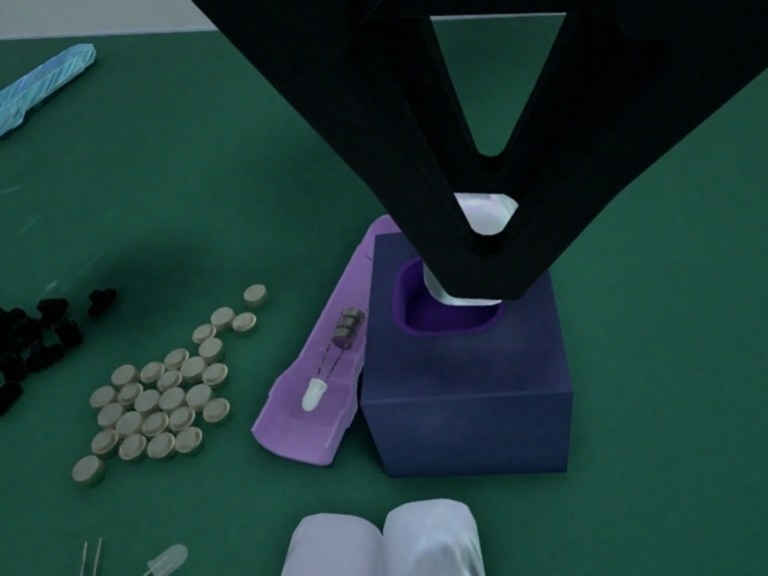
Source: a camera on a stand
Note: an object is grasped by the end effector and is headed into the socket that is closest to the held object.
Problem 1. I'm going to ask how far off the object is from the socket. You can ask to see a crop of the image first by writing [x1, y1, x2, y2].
[340, 170, 610, 440]
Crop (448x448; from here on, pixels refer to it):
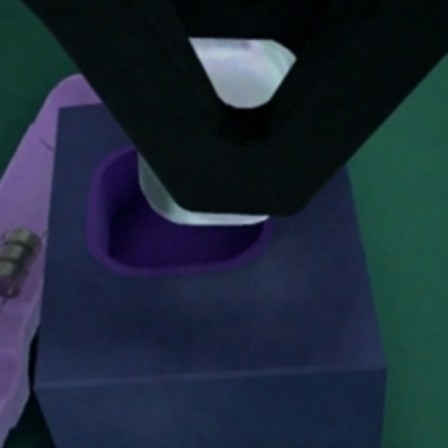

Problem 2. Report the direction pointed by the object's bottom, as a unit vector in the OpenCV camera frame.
[0.06, 0.68, 0.73]

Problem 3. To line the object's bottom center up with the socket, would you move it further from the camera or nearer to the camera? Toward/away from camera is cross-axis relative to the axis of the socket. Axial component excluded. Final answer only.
further

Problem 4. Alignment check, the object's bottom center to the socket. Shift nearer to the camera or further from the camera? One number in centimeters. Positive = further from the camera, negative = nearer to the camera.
0.37

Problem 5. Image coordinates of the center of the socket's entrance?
(178, 201)

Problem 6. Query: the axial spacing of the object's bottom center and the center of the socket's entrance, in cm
0.68

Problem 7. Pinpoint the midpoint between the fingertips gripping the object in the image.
(241, 145)

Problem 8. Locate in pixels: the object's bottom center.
(212, 182)

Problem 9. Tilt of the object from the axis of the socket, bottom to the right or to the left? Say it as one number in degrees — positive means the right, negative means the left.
-7

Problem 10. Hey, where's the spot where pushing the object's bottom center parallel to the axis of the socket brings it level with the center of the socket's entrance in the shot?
(216, 215)

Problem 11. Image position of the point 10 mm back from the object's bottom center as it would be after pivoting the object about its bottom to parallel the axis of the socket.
(206, 127)
